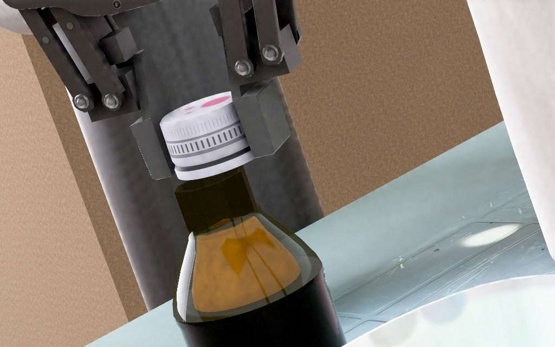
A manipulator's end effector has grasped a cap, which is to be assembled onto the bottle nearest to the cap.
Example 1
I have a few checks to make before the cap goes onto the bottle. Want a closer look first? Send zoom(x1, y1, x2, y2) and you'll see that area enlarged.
zoom(160, 60, 320, 220)
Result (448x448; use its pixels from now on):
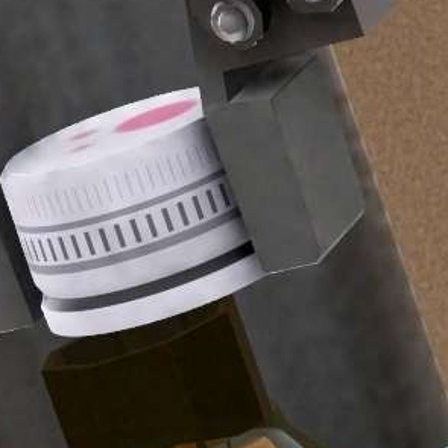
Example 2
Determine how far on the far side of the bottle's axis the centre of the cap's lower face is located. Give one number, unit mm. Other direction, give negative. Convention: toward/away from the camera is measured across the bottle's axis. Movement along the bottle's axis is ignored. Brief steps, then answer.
Bottom at [173, 284], bottle at [137, 332]
Gap along the axis ≈ 5.0 mm
Pushed straight on, it lands at [188, 326]
Its miss has a component of 11.2 px toward the camera
Scale that way ≈ 1.71 px/mm
Offset = 11.2 / 1.71 = 6.5 mm
Answer: -6.5
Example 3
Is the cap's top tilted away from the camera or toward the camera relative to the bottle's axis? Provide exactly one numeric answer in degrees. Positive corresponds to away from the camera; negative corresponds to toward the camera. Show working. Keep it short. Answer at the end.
Bottom at [173, 284]
10 mm back along its center line: [144, 200]
If it were straight, that would be at [144, 200]
The difference has a component of 0.5 px toward the camera
At about 1.44 px/mm, that's 0.5 / 1.44 = 0.3 mm
Its top leans asin(0.3 / 10) = 2° that way, so its bottom points away from the camera
Answer: -2
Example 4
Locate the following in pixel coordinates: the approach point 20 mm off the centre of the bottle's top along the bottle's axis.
[78, 166]
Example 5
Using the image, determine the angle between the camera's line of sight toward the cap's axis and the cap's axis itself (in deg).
78 degrees
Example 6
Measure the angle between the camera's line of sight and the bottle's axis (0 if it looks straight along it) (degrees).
79 degrees
